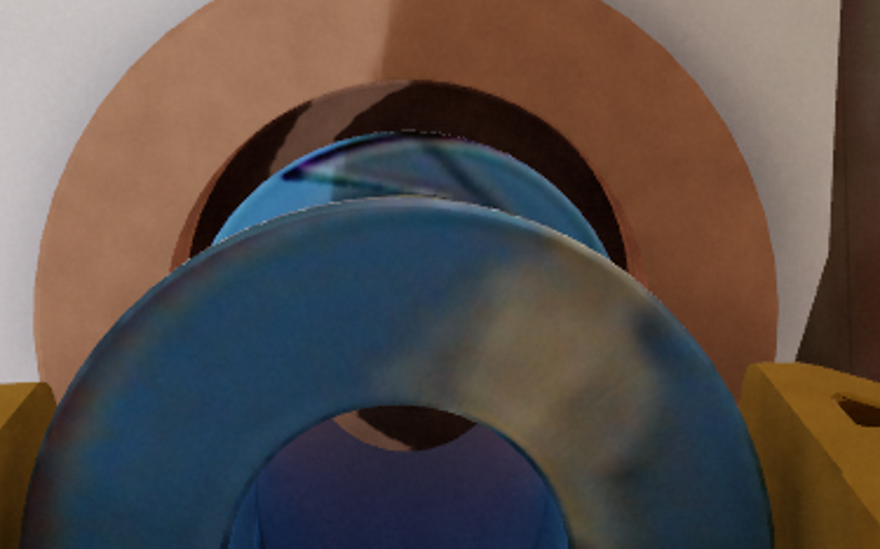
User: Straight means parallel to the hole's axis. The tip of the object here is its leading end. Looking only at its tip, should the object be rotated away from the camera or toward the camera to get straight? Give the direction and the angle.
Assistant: Toward the camera, 2°

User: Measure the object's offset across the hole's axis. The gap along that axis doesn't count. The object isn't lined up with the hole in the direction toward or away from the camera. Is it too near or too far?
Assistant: Too far

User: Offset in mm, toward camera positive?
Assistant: -3.3 mm
